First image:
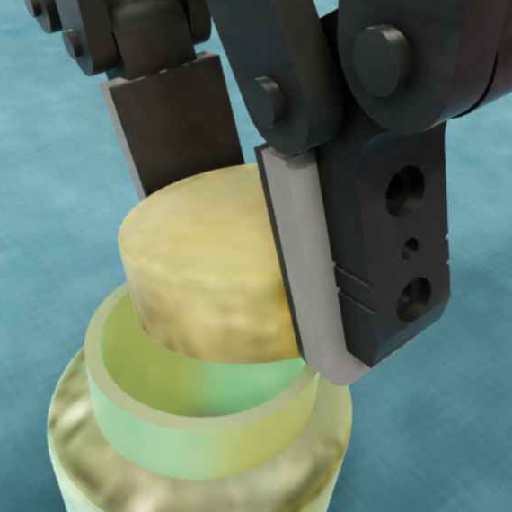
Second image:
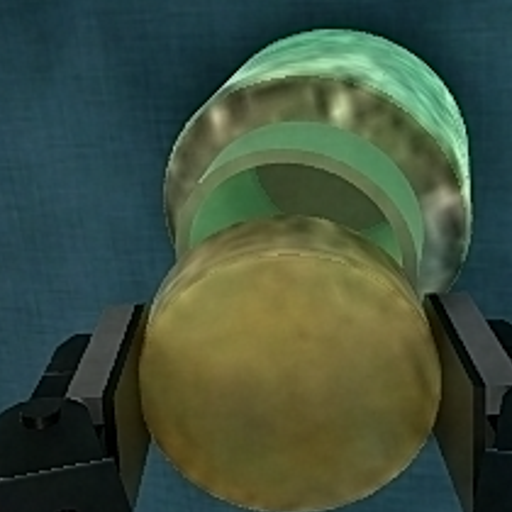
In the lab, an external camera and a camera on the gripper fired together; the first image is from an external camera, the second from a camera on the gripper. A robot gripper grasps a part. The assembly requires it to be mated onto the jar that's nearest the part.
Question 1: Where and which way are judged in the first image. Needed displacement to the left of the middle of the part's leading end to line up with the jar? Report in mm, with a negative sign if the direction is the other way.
9.7
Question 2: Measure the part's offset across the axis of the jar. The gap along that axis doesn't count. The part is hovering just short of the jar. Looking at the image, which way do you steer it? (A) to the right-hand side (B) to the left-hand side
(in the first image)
B
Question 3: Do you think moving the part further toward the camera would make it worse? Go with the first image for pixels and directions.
No
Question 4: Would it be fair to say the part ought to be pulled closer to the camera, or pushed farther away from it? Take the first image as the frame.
pulled
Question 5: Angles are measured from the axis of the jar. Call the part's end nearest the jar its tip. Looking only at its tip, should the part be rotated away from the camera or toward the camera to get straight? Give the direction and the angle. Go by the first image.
Away from the camera, 9°
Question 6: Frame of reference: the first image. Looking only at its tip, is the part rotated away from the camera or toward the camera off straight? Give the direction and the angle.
Toward the camera, 9°
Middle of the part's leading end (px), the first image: (266, 281)
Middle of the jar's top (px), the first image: (209, 331)
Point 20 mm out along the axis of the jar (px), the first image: (211, 243)
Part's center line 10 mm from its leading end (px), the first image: (260, 233)
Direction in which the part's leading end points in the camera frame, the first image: [0.06, 0.89, 0.45]
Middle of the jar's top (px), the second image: (292, 262)
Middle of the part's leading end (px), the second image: (285, 343)
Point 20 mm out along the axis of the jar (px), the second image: (267, 325)
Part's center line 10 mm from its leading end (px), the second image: (287, 374)
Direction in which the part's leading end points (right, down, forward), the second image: [0.06, -0.33, 0.94]
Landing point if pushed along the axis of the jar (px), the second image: (293, 320)
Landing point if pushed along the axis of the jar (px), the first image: (263, 309)
